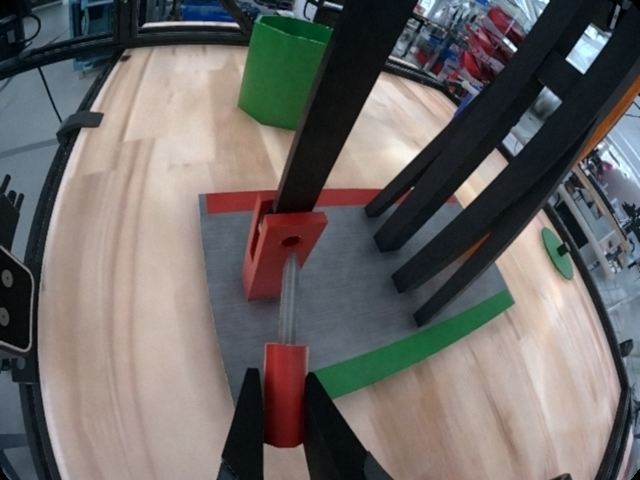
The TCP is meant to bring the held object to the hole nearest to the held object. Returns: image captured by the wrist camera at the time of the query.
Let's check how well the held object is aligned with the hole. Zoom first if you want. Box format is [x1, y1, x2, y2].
[260, 210, 390, 340]
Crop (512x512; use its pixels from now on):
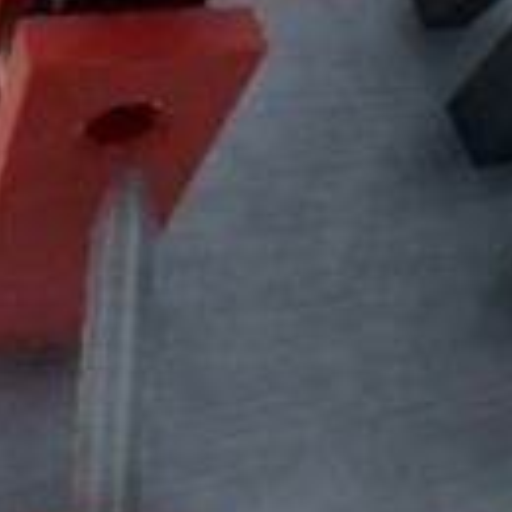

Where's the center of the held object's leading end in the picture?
[129, 169]

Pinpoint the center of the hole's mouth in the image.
[123, 131]

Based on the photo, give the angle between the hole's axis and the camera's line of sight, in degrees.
62

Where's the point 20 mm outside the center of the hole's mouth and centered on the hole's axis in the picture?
[186, 329]

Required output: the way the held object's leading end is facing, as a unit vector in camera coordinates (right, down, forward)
[0.04, -0.94, 0.35]

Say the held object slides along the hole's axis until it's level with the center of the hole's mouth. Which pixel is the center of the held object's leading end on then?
[121, 142]

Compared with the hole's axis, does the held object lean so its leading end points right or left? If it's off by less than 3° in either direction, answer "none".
right

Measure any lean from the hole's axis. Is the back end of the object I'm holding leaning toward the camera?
No.

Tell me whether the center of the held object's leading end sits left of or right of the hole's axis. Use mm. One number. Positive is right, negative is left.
-1

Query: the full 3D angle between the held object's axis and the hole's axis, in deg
22
